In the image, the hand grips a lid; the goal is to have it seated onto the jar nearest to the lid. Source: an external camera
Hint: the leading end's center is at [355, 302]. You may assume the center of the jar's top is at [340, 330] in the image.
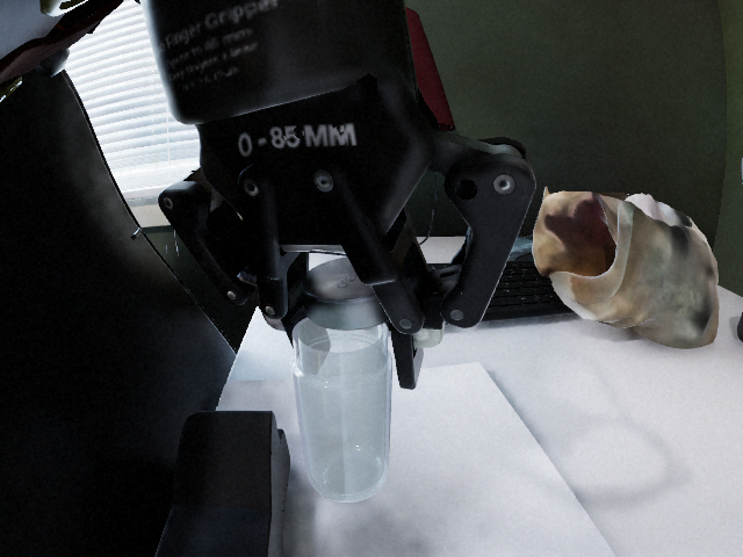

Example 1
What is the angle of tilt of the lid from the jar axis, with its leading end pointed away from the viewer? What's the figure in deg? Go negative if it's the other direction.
+5

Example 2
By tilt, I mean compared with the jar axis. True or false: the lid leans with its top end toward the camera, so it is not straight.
True

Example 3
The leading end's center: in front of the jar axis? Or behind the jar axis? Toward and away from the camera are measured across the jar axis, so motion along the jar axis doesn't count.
Behind

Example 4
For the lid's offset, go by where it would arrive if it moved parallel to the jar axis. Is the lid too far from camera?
Yes

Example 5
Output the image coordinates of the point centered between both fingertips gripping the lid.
[364, 367]

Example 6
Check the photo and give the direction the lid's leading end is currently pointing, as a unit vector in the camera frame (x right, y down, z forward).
[0.09, 0.90, 0.42]

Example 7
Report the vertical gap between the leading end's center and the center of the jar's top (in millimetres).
4.5

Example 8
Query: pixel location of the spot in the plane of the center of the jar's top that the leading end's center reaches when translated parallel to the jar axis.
[355, 312]
